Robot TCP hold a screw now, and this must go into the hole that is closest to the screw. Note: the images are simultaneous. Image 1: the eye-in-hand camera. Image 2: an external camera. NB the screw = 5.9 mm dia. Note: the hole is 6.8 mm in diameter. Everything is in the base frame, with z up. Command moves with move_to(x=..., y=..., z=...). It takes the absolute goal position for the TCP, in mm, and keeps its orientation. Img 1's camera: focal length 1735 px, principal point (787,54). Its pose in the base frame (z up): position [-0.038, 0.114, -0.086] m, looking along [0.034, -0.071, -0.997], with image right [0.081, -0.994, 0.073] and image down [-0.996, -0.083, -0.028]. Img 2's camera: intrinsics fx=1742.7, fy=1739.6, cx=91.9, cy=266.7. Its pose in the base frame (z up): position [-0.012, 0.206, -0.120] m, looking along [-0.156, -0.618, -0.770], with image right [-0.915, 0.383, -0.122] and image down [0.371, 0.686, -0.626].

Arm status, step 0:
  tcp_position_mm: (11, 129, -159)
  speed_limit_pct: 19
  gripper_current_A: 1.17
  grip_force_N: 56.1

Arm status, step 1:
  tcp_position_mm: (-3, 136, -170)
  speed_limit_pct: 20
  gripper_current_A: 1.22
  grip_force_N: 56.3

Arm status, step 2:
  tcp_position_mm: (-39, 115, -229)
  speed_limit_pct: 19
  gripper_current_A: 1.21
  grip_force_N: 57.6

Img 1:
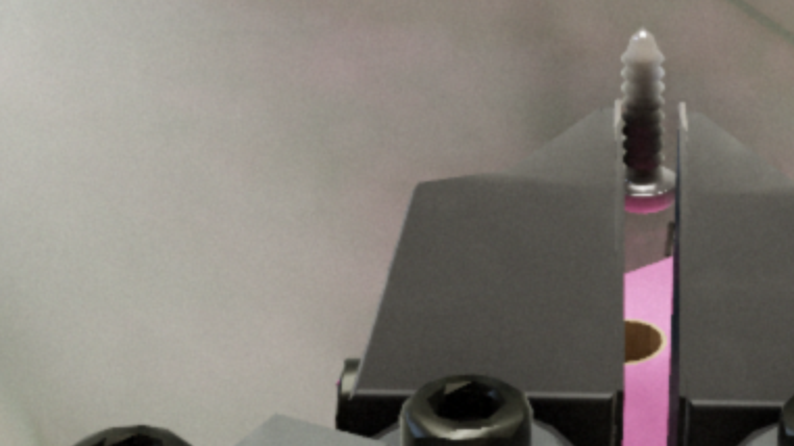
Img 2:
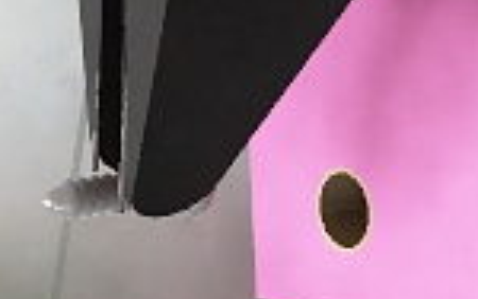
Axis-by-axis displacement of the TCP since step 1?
(-36, -21, -59)
